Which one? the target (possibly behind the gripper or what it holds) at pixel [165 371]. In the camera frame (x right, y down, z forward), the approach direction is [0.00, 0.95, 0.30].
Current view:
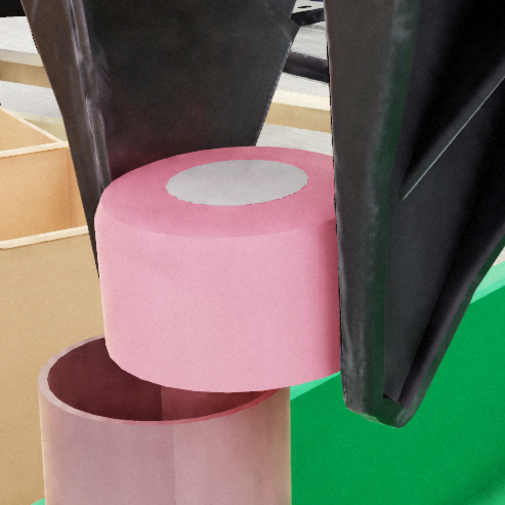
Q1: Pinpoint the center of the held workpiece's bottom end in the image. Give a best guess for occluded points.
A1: (246, 330)
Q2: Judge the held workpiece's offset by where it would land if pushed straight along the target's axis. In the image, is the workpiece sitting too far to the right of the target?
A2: Yes
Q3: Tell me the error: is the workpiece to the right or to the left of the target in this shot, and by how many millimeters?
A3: To the right, 13.4 millimeters
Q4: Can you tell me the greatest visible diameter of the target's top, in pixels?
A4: 252 px
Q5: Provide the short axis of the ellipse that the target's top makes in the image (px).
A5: 100 px
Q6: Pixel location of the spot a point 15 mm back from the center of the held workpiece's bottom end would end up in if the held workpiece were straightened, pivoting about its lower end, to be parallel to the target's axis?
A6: (244, 241)
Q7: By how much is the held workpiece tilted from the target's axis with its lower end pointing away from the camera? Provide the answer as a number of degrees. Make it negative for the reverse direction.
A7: 2
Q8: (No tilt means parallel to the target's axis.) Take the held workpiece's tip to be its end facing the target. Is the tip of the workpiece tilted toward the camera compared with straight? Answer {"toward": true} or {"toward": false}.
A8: {"toward": false}
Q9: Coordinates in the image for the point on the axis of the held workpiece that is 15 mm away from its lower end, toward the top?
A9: (241, 242)
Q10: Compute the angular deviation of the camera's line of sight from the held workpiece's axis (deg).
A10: 66 degrees
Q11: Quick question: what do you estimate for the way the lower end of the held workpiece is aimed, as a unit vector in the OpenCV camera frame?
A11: [0.03, 0.94, 0.33]
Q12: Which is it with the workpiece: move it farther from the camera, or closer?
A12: Move it farther from the camera, 9.0 mm.
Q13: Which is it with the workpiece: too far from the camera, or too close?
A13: Too close to the camera, 9.0 mm.
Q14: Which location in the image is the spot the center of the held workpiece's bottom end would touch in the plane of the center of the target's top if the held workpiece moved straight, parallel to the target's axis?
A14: (247, 390)
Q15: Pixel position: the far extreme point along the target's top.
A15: (166, 324)
